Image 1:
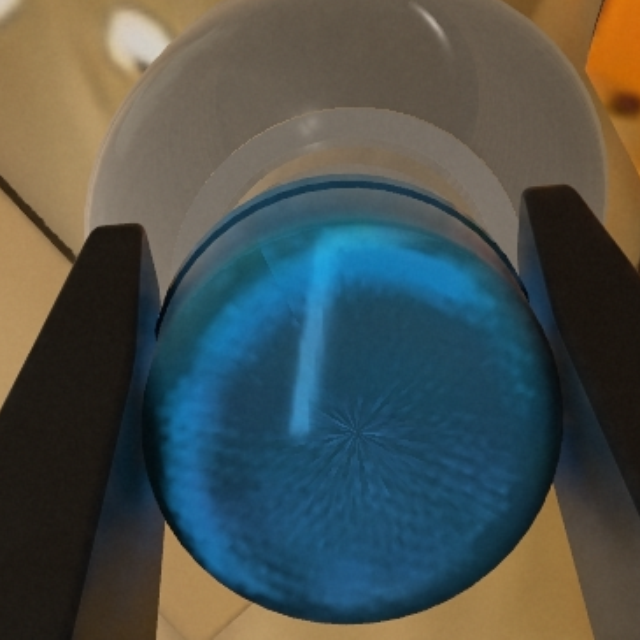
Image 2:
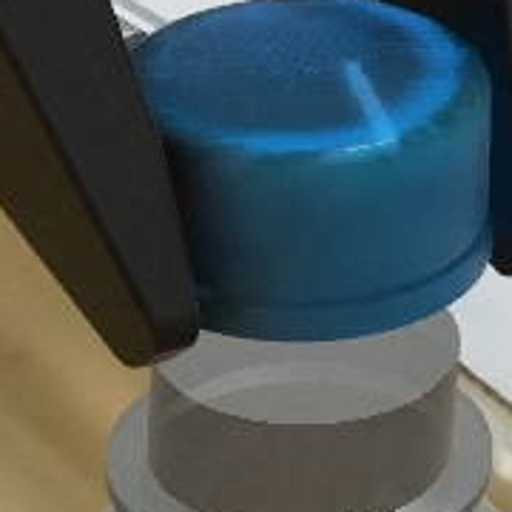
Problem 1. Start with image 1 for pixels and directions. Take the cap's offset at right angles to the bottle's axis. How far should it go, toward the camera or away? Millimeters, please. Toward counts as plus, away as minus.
+2.3 mm

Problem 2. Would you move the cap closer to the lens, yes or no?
Yes

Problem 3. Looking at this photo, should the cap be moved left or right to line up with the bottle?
It should be moved right.
